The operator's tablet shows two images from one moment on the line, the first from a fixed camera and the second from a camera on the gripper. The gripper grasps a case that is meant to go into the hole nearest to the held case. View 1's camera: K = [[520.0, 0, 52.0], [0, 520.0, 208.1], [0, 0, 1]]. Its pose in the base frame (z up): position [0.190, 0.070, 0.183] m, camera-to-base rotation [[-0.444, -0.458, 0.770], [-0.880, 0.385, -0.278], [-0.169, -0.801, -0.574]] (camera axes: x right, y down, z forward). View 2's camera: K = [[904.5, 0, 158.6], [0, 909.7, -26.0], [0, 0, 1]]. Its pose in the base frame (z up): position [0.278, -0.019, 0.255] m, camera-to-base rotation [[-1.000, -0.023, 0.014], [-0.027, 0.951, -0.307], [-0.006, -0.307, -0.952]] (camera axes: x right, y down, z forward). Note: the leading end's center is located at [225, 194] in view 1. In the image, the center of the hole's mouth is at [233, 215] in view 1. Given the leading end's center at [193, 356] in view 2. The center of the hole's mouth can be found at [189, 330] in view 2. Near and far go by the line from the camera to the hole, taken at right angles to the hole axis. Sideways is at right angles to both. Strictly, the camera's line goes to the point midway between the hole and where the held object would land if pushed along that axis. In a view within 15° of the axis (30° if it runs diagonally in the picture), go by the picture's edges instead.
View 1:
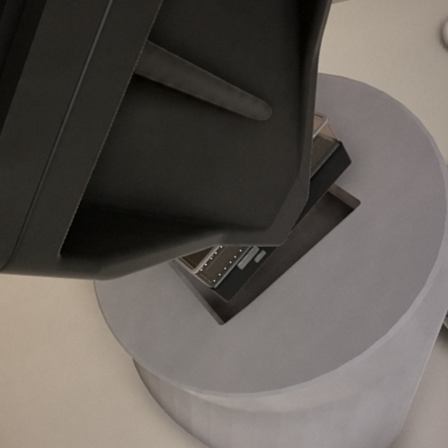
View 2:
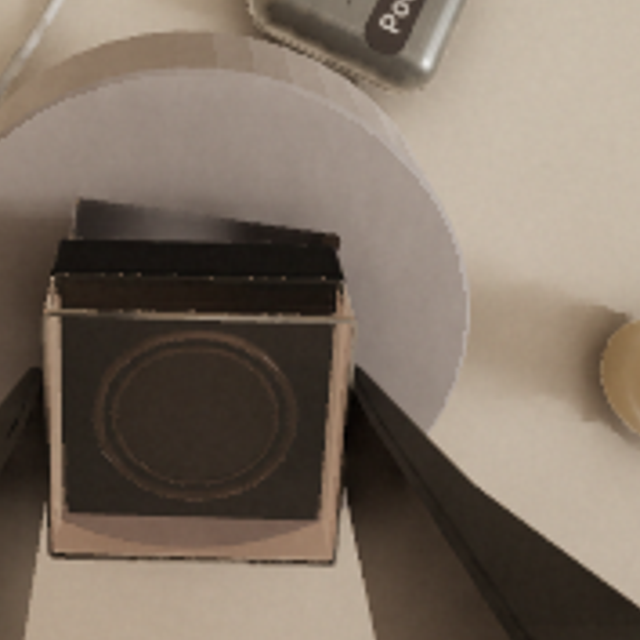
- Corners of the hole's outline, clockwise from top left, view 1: [135, 224], [242, 121], [364, 203], [221, 328]
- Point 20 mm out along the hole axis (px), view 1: [199, 178]
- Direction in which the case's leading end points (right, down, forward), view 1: [0.63, 0.45, 0.63]
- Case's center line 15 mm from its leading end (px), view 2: [195, 429]
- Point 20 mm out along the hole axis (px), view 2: [191, 420]
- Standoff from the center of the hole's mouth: 9.0 mm
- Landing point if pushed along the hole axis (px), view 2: [192, 319]
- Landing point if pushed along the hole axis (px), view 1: [239, 210]
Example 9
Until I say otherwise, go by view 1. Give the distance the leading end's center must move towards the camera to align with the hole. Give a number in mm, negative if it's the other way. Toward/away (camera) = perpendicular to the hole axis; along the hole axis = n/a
0.0
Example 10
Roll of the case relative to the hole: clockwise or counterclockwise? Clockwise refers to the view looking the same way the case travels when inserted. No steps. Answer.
Counterclockwise
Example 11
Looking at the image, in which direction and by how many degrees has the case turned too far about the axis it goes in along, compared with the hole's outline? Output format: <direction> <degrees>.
counterclockwise 8
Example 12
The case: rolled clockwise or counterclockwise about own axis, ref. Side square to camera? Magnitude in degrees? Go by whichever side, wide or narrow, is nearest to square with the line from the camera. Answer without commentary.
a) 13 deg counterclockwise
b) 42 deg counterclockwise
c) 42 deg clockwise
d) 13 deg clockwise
a
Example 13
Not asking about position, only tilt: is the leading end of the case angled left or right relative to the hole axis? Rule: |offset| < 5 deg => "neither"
neither
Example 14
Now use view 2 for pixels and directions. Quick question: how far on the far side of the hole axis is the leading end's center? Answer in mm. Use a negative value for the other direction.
-2.2
